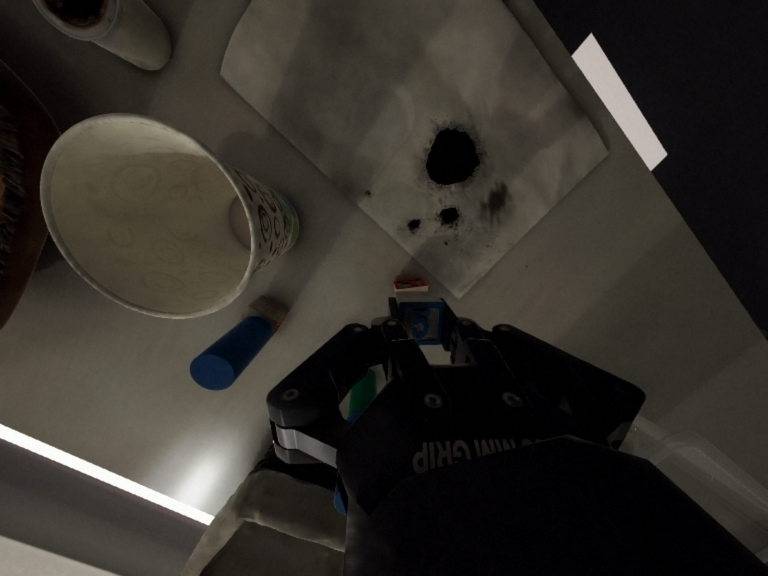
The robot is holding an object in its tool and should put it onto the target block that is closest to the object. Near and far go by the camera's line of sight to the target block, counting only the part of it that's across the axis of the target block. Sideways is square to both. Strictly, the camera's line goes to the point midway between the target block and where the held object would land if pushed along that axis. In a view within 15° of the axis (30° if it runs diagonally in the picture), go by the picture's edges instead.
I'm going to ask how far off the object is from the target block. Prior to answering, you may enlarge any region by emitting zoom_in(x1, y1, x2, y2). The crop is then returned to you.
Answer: zoom_in(350, 230, 450, 330)
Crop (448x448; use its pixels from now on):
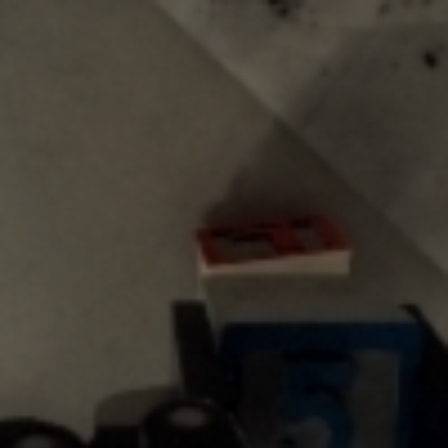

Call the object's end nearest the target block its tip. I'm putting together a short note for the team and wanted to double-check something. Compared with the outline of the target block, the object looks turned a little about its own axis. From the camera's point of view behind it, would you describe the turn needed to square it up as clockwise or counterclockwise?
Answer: Counterclockwise

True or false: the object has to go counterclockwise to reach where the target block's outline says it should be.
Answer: True.

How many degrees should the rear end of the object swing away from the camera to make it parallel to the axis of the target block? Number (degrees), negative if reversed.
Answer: 4.9

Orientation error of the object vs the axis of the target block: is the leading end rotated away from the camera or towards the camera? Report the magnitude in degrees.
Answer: Away, 4.9 deg

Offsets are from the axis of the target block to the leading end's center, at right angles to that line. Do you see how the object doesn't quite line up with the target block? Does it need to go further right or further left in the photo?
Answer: It needs to go further right.

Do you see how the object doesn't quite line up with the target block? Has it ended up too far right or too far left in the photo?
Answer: It's ended up too far left.

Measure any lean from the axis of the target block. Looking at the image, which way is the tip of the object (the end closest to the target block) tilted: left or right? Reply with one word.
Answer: left

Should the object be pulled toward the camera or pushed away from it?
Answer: pushed

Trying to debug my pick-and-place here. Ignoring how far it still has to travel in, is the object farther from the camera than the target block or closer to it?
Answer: Closer

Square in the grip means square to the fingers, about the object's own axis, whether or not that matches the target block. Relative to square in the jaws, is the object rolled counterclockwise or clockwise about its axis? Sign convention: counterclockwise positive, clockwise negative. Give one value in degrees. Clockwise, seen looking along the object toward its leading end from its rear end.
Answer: 0.4
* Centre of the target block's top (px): (284, 328)
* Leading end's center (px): (281, 358)
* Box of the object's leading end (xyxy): [195, 274, 369, 440]
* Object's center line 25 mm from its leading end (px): (310, 407)
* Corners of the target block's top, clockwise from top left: (205, 266), (352, 248), (361, 387), (220, 405)
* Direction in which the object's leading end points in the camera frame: [-0.05, -0.20, 0.98]
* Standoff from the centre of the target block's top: 29.8 mm
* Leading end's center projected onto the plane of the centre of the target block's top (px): (257, 301)
